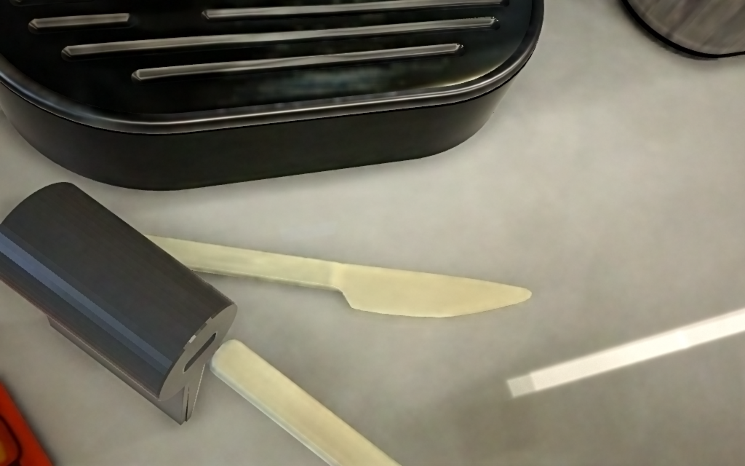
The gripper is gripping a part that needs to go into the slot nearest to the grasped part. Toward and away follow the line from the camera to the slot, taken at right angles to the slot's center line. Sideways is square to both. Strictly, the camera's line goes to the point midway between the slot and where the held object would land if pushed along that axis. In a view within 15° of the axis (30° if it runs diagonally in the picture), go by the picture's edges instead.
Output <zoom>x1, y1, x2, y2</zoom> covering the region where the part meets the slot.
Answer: <zoom>150, 256, 360, 466</zoom>
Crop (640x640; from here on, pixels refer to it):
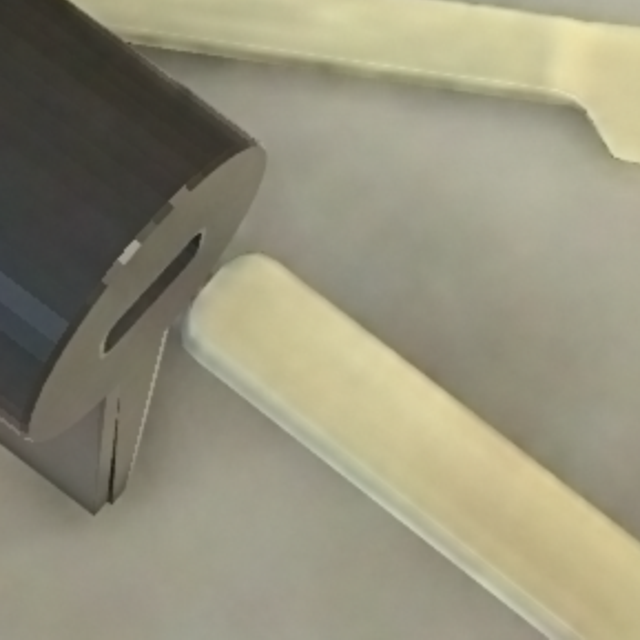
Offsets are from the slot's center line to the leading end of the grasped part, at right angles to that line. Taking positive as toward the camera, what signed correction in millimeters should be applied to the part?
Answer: -2 mm
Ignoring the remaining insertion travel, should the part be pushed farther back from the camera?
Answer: Yes.
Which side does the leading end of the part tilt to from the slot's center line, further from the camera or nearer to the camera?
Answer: Nearer
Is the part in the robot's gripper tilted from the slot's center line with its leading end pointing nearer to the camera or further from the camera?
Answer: Nearer
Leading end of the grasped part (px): [207, 285]
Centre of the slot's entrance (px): [153, 292]
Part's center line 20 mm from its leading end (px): [416, 449]
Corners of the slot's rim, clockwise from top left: [203, 227], [197, 254], [102, 358], [106, 333]
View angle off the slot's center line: 78.2°
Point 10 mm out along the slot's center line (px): [257, 370]
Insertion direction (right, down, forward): [-0.82, -0.57, 0.10]
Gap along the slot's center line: 3 mm
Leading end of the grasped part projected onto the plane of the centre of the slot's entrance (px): [172, 260]
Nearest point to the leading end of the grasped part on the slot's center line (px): [187, 318]
